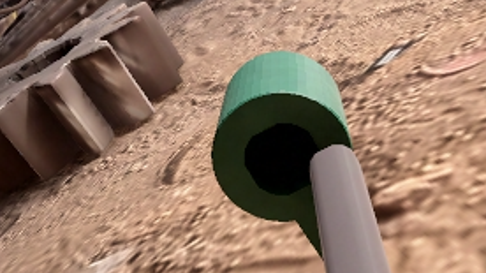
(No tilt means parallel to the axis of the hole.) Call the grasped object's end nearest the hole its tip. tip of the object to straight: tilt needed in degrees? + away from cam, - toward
+5.6°
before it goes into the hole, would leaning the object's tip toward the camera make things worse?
yes
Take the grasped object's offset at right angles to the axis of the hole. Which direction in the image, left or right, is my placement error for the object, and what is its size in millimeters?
Right, 10.2 mm
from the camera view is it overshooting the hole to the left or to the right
to the right
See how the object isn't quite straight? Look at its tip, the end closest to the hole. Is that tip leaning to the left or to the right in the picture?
Left
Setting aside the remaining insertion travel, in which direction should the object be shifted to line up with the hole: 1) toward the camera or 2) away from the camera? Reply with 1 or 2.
2
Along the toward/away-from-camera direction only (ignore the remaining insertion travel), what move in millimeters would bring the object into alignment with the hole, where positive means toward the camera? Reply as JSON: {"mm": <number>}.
{"mm": -1.4}
